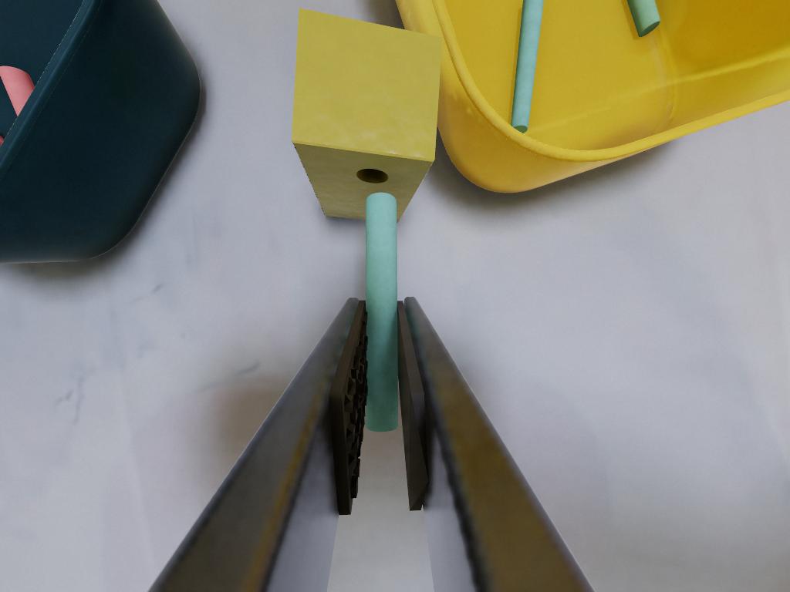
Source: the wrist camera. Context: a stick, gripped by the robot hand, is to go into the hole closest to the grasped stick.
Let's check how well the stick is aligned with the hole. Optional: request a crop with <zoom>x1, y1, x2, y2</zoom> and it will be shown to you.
<zoom>310, 110, 500, 300</zoom>
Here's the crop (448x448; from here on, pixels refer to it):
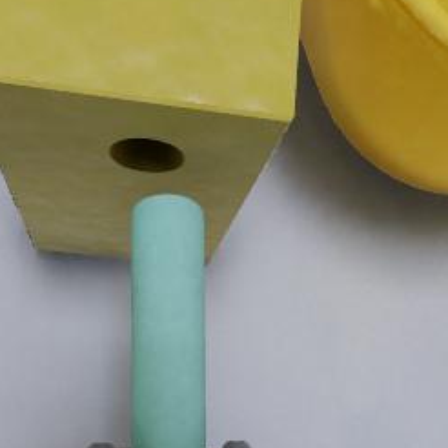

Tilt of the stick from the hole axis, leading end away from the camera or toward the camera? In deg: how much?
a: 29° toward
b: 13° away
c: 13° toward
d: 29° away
b

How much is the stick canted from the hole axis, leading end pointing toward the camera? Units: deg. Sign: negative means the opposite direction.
-13

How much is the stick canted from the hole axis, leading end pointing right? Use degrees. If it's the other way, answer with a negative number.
-3

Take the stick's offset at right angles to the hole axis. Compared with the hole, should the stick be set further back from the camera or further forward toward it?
Further back

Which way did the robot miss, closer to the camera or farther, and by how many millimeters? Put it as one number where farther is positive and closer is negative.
-2 mm

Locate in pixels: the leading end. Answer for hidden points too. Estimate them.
(167, 214)

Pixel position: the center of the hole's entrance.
(147, 156)

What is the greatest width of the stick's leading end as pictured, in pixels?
73 px

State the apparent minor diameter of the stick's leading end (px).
41 px

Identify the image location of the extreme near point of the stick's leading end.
(169, 192)

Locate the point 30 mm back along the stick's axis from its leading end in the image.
(168, 410)

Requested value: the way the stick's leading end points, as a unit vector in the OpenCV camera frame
[-0.02, -0.98, 0.21]

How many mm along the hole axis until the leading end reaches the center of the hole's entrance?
9 mm

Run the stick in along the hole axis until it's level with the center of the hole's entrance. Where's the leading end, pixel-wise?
(171, 153)
